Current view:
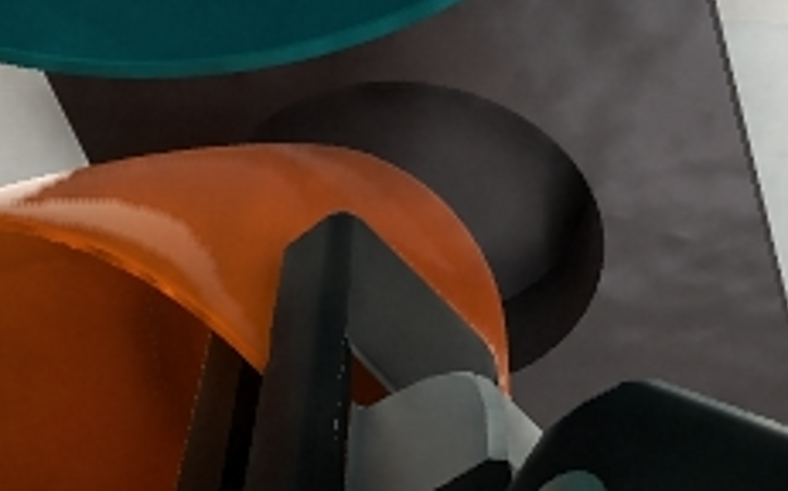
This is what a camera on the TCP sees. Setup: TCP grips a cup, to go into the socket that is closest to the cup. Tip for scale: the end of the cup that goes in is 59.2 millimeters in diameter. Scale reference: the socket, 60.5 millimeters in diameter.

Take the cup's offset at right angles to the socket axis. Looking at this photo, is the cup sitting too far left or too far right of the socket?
It's sitting too far left.
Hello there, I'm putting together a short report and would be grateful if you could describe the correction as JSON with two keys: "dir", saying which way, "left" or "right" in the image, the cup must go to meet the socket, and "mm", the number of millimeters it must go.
{"dir": "right", "mm": 9.2}
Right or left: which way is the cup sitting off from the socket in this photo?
left
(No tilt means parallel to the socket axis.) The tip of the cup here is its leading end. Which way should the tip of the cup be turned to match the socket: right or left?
Left
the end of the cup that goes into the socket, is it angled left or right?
right
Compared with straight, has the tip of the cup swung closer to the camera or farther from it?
farther
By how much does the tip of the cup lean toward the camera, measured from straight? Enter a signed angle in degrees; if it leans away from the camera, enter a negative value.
-19.4°
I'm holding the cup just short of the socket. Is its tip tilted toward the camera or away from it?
Away from the camera.
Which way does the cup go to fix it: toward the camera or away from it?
Toward the camera, 4.1 mm.
